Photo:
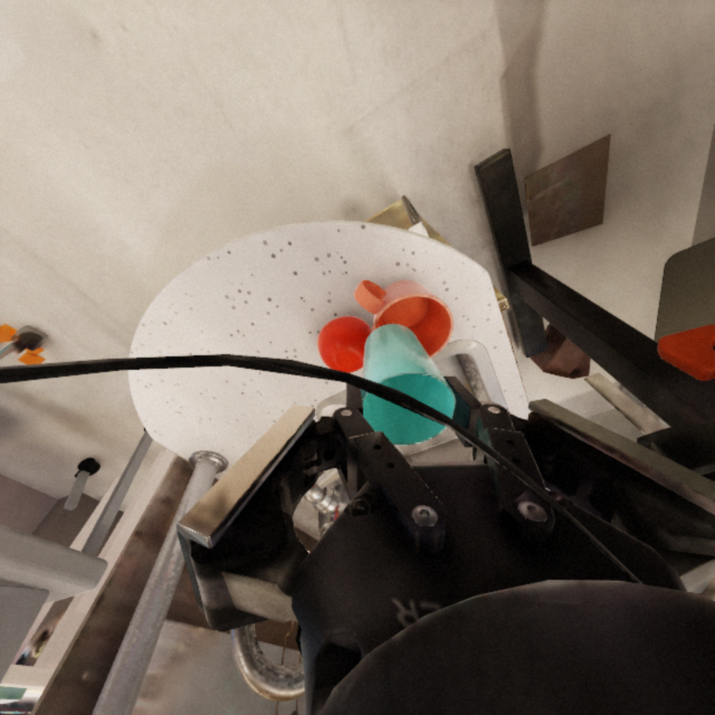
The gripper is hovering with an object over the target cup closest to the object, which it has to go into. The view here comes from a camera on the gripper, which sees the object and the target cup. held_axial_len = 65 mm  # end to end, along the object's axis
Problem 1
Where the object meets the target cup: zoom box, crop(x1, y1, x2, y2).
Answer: crop(260, 240, 500, 480)
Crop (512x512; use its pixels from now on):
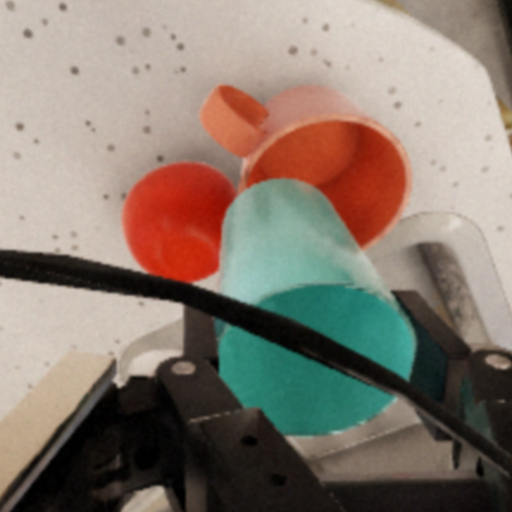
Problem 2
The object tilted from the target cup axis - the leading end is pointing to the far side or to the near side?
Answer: Far side
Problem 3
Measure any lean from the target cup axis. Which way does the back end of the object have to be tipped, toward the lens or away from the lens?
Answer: Away from the lens
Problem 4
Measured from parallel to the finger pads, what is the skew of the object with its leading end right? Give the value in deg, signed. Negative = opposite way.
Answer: 1
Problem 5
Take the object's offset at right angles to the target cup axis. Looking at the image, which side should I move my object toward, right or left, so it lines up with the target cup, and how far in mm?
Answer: Right, 17 mm
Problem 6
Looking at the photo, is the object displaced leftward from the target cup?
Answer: Yes
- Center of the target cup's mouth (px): [325, 195]
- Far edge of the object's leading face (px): [293, 273]
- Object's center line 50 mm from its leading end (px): [302, 325]
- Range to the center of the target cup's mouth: 21.3 cm
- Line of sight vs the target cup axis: 34°
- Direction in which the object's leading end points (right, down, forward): [-0.02, -0.53, 0.85]
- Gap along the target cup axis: 11 mm
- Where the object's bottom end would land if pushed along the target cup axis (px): [274, 209]
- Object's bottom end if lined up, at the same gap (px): [331, 214]
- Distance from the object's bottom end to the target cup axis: 17 mm
